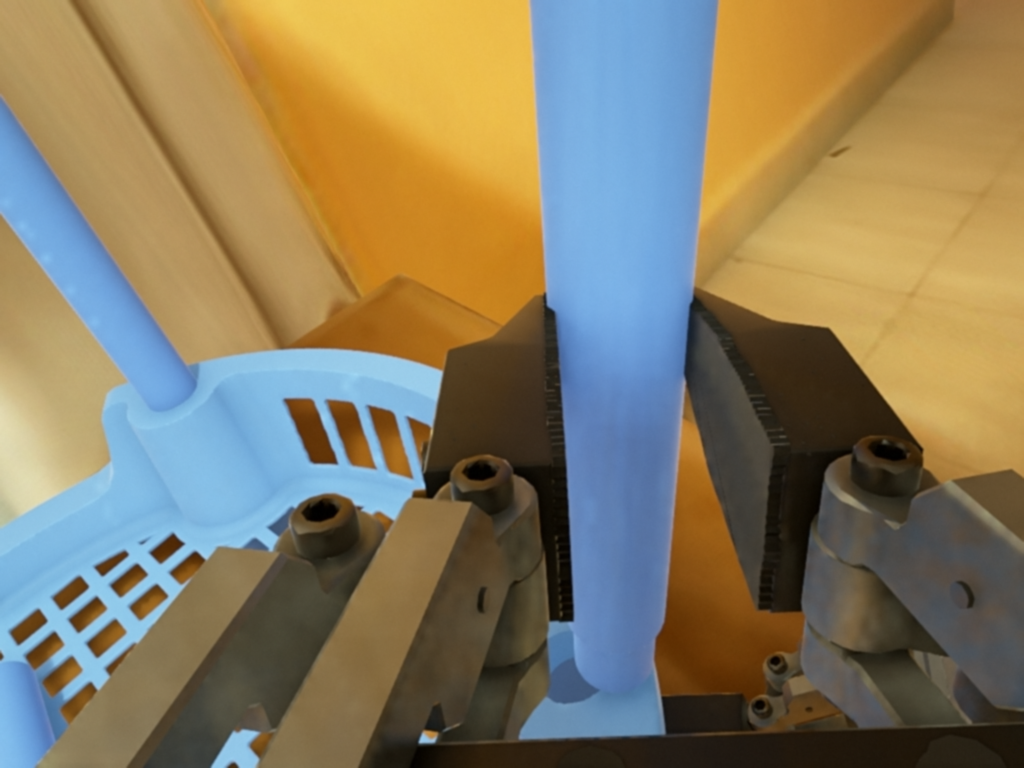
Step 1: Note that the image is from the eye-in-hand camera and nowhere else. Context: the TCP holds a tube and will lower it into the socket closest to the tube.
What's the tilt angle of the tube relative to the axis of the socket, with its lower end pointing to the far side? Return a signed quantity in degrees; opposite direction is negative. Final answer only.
3.7
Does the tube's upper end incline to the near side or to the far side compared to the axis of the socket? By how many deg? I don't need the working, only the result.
near side, 3.7°
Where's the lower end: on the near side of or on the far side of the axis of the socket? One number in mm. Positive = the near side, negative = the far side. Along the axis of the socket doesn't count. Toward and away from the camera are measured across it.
4.1
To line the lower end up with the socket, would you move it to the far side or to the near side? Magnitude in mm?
far side, 4.1 mm
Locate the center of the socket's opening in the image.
(570, 665)
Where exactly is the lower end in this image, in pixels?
(613, 658)
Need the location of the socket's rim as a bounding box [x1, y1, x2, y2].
[532, 630, 609, 703]
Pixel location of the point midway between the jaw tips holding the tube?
(612, 305)
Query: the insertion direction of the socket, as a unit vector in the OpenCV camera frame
[0.26, 0.73, 0.63]
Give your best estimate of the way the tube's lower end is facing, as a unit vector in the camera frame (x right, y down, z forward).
[0.08, 0.75, 0.66]
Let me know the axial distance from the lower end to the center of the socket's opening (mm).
2.9 mm
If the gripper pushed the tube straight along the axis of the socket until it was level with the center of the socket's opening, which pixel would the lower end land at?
(616, 664)
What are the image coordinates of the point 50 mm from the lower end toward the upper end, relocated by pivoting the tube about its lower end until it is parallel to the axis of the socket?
(566, 522)
